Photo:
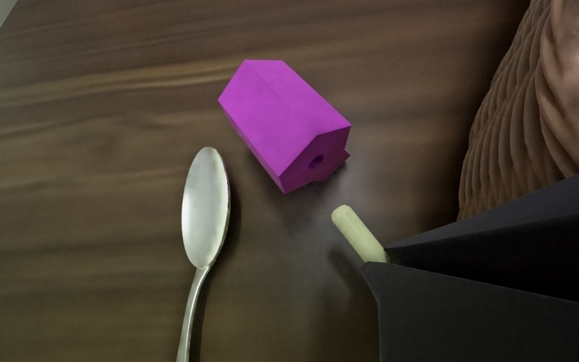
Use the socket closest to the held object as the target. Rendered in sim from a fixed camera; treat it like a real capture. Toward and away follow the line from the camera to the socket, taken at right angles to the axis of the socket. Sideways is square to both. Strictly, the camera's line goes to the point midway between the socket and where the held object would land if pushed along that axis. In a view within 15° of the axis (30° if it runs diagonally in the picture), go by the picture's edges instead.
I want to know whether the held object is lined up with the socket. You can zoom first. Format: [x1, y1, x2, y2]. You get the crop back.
[260, 130, 400, 270]
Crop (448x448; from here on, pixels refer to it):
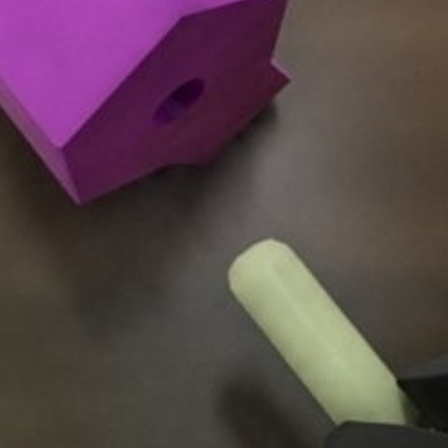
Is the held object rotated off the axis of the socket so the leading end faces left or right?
right
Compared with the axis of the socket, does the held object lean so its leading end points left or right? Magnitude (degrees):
right, 2 degrees
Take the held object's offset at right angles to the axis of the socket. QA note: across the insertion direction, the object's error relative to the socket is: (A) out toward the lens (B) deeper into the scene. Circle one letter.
A
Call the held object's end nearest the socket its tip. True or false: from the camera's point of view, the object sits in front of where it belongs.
True
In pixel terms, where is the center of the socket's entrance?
(178, 102)
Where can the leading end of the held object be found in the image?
(246, 251)
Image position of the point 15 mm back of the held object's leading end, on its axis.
(345, 375)
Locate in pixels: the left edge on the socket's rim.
(152, 126)
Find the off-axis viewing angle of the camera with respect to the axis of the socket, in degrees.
70 degrees
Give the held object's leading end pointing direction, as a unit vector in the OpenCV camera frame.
[-0.58, -0.77, 0.27]
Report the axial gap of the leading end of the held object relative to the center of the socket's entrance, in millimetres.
18.2 mm
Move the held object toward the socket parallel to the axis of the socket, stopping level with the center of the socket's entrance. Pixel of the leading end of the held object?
(138, 125)
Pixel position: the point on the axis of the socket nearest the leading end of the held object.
(287, 223)
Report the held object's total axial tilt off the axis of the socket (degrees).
5 degrees
